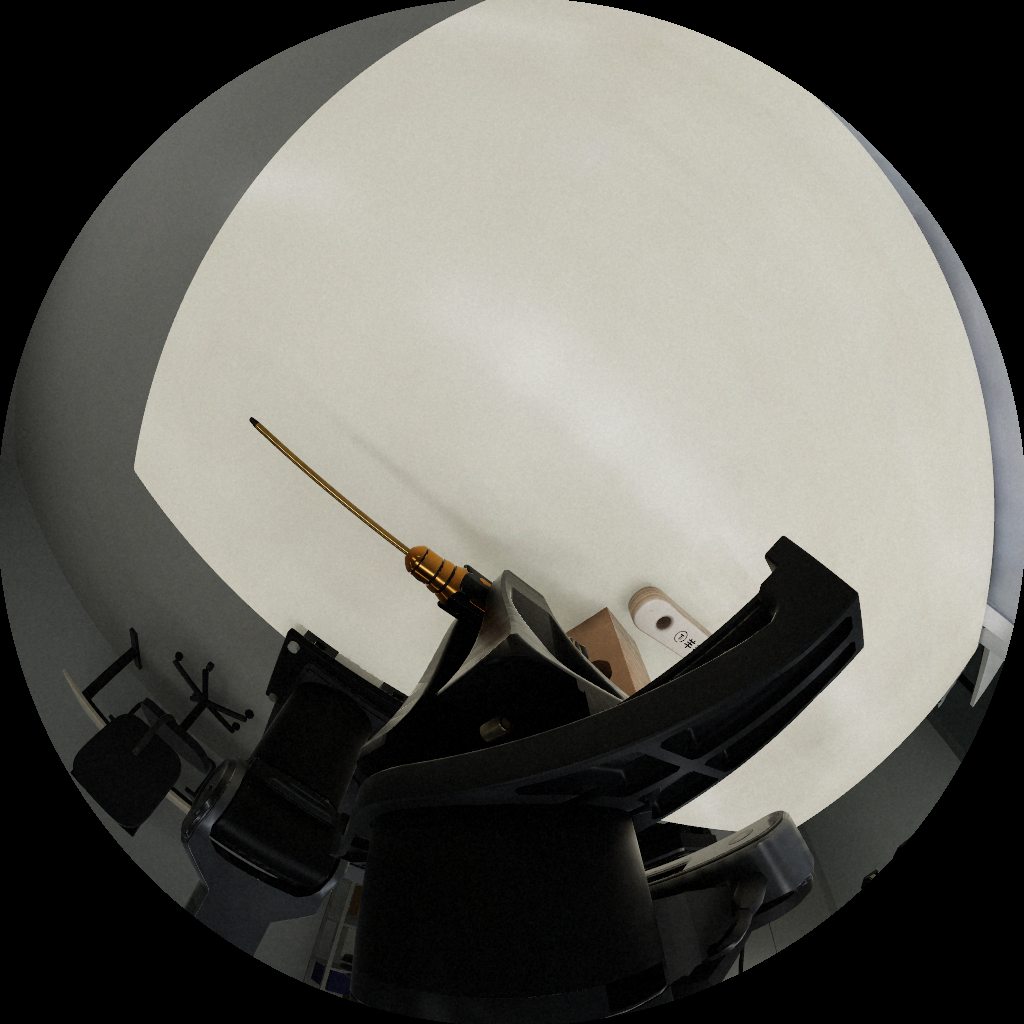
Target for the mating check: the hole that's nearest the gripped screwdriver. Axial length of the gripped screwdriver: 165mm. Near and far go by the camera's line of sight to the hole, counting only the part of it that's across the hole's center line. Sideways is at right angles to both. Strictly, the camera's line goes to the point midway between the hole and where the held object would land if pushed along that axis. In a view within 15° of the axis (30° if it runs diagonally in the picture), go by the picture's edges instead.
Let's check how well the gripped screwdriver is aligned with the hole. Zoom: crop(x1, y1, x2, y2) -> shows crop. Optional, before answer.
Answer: crop(430, 500, 750, 820)
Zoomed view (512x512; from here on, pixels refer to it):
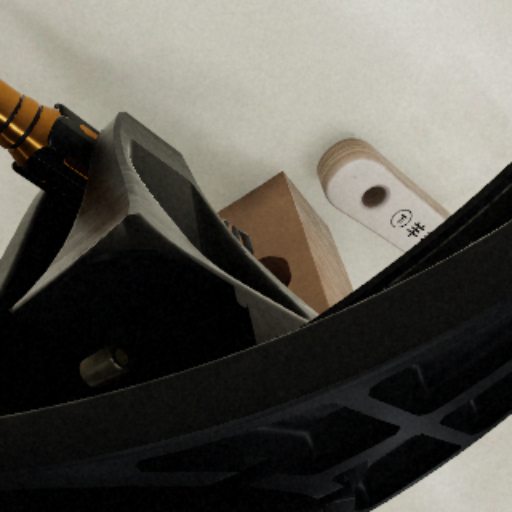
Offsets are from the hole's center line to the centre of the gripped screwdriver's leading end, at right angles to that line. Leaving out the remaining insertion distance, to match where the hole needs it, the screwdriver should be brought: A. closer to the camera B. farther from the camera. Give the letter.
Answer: B
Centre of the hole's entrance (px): (259, 285)
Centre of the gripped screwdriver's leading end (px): (228, 263)
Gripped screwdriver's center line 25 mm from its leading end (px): (163, 223)
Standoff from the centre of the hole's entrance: 28.6 mm
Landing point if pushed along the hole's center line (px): (280, 313)
